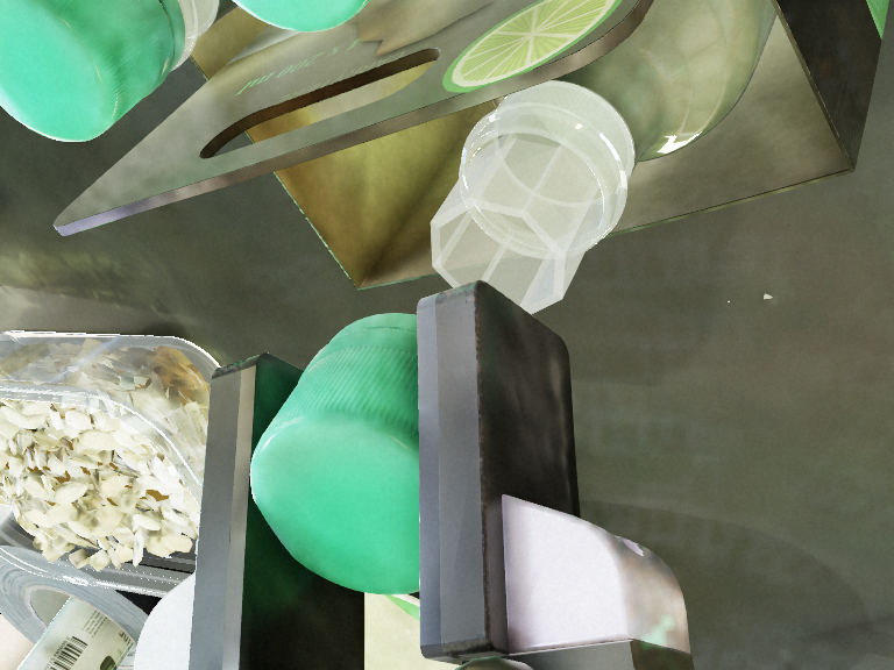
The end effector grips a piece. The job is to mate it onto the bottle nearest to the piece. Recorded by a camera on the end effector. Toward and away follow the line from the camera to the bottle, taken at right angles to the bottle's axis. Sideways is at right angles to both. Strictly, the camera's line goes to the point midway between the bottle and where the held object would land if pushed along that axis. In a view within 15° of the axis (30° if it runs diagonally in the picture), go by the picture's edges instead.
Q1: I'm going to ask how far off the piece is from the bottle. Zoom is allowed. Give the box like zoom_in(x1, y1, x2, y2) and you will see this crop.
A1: zoom_in(220, 100, 690, 570)
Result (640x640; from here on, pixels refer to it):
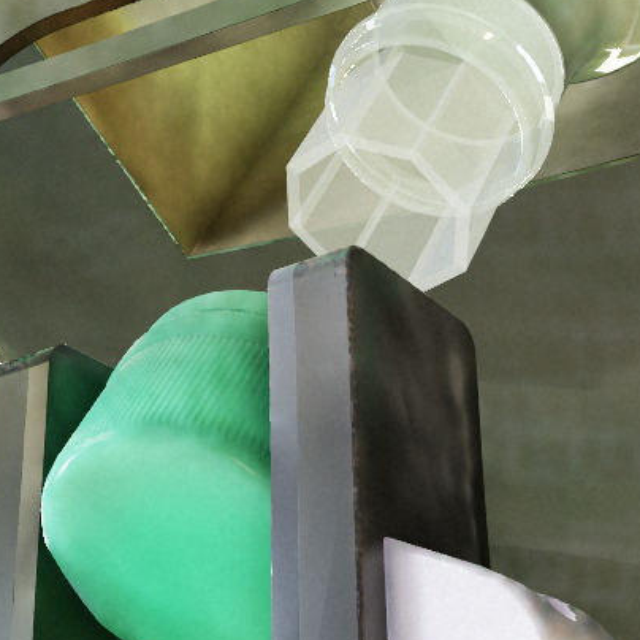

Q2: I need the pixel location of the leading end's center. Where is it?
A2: [266, 410]

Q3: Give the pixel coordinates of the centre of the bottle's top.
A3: [375, 218]

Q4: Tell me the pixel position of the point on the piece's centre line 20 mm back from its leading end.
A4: [186, 556]

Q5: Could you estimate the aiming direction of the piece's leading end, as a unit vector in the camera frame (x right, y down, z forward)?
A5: [0.29, -0.53, 0.80]

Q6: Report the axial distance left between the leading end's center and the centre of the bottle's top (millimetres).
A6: 27.9 mm

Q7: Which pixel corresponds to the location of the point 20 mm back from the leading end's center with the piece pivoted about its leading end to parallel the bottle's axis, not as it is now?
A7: [168, 583]

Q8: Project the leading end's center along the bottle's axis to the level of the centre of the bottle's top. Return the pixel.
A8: [374, 219]

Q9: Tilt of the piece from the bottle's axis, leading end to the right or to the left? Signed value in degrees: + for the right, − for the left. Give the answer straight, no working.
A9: -0.7

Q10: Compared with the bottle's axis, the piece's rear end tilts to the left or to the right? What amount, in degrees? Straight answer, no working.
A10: Right, 0.7°

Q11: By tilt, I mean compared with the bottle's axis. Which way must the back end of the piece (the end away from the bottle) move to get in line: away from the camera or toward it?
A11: Away from the camera
